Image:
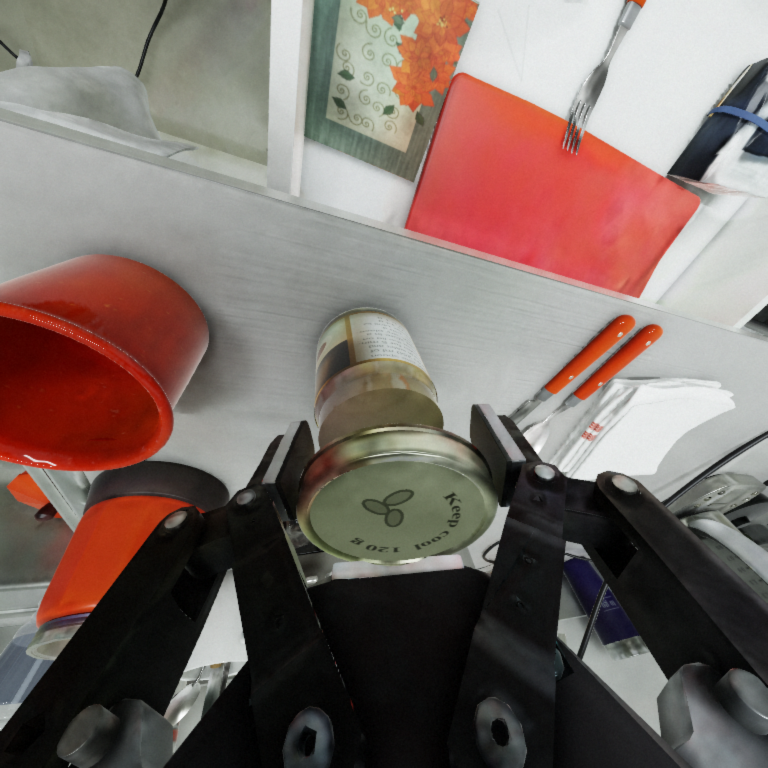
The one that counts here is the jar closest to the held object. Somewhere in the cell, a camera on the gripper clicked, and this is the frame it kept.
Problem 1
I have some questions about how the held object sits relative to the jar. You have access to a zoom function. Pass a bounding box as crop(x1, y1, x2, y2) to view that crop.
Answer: crop(240, 250, 530, 540)
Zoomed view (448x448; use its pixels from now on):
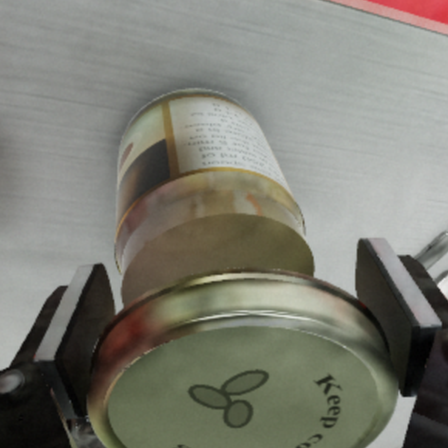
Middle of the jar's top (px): [220, 288]
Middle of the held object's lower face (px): [240, 376]
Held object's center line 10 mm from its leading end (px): [243, 413]
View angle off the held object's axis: 55.4°
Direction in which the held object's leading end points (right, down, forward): [-0.03, -0.55, 0.83]
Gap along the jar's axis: 39.3 mm
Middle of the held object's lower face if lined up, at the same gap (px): [243, 398]
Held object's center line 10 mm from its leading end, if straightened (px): [248, 414]
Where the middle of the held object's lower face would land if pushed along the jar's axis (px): [216, 265]
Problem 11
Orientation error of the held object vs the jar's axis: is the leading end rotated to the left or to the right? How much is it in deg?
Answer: 6.8° right
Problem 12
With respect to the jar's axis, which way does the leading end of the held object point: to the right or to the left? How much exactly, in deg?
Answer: 6.8° right
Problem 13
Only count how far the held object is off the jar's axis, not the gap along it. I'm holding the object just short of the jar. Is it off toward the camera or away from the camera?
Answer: It's off toward the camera.
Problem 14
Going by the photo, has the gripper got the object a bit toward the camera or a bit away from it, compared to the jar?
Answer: A bit toward the camera, 11.8 mm.
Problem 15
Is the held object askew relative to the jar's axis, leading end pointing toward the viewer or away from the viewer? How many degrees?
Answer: 6.3° away
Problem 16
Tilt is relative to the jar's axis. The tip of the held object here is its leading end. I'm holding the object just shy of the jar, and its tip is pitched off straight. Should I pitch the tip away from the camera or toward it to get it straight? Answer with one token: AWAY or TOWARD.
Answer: TOWARD
